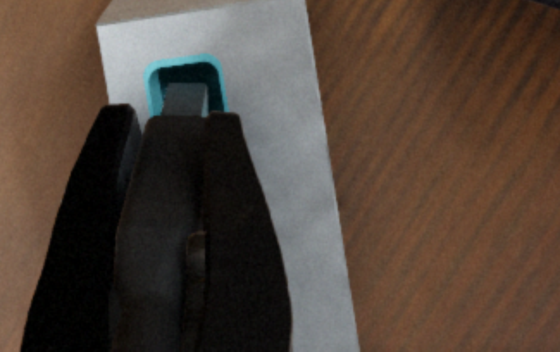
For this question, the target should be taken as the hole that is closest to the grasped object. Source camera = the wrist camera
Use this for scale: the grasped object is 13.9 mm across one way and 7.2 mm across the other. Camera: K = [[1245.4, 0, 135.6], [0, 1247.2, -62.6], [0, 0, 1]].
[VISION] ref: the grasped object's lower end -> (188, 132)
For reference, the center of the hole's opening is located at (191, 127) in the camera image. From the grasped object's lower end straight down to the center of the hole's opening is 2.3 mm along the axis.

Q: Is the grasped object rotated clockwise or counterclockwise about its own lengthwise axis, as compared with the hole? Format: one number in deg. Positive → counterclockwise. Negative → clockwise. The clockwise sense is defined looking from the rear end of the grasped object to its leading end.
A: -9

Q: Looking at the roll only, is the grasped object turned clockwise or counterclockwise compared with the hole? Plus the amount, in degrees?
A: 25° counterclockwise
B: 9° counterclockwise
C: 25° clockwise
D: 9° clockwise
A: D

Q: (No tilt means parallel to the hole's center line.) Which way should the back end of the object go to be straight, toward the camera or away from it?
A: Toward the camera, by 10°.

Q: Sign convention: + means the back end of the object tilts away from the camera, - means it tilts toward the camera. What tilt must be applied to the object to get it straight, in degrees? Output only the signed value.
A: -10
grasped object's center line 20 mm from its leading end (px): (172, 219)
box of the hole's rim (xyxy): [146, 59, 236, 194]
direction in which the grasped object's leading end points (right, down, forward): [0.12, -0.28, 0.95]
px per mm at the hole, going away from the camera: 8.5
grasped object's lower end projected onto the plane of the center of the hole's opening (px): (189, 127)
